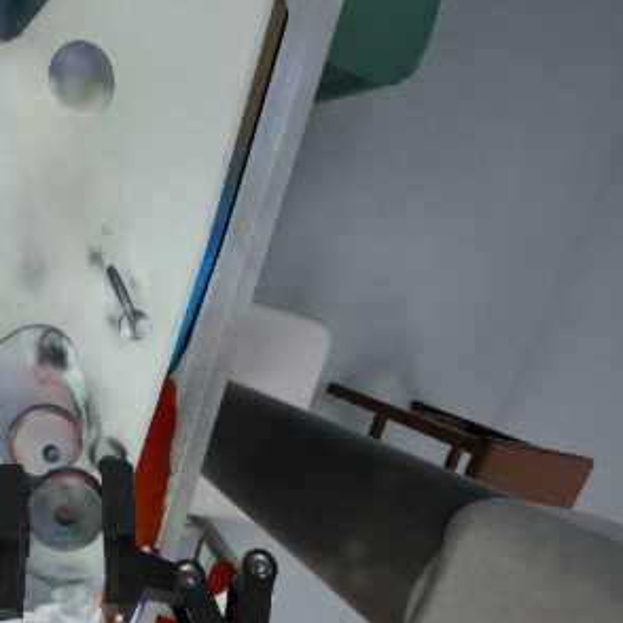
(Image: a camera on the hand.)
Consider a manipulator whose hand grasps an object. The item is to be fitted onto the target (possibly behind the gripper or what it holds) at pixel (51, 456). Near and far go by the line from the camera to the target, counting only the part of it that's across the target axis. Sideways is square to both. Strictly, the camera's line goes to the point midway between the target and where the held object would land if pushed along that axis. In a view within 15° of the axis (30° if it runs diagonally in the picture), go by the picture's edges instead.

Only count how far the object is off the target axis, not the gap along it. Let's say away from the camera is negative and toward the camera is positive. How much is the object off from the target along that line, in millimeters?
-2.1 mm

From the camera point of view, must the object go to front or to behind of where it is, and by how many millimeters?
To front, 2.1 mm

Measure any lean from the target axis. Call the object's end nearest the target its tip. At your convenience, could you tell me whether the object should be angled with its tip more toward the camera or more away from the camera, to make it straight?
Toward

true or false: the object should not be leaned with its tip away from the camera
true

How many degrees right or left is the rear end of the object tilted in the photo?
12° left.
